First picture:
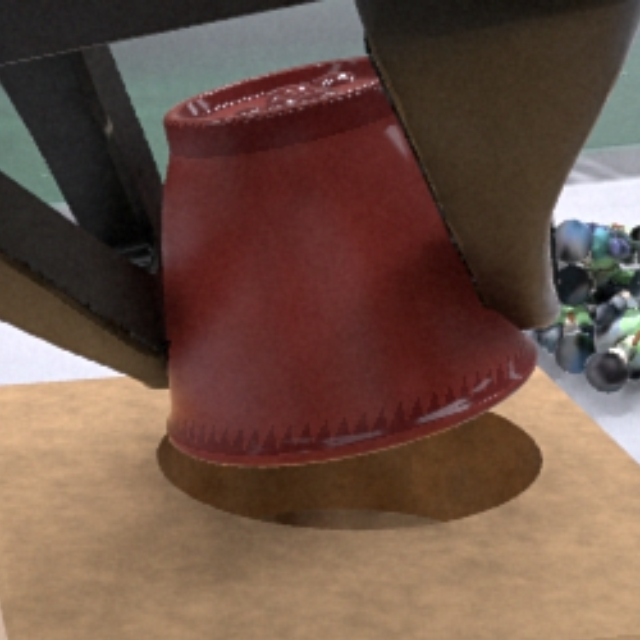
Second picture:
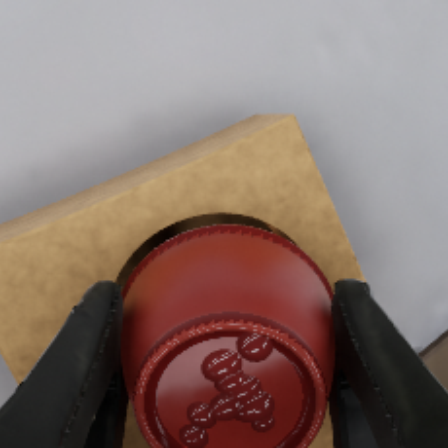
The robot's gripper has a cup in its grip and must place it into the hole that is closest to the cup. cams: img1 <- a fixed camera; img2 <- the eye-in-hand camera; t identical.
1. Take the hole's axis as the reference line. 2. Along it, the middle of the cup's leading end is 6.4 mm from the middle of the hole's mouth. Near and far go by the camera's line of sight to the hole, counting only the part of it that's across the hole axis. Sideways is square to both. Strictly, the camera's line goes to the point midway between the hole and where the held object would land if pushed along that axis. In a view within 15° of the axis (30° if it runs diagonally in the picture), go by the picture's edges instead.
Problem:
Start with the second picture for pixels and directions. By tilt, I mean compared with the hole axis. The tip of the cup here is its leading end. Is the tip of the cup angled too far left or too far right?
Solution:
Too far right

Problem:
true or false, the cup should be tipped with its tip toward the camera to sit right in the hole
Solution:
true
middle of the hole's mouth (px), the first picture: (349,452)
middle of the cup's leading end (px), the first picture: (352,395)
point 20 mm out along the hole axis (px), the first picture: (352,265)
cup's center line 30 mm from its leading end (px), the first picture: (289,105)
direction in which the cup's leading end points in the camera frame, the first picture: [0.21, 0.89, 0.39]
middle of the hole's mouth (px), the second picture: (217,316)
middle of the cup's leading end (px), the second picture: (227,328)
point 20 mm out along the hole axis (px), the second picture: (246,355)
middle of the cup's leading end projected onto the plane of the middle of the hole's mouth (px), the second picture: (219,318)
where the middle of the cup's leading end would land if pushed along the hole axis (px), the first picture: (351,452)
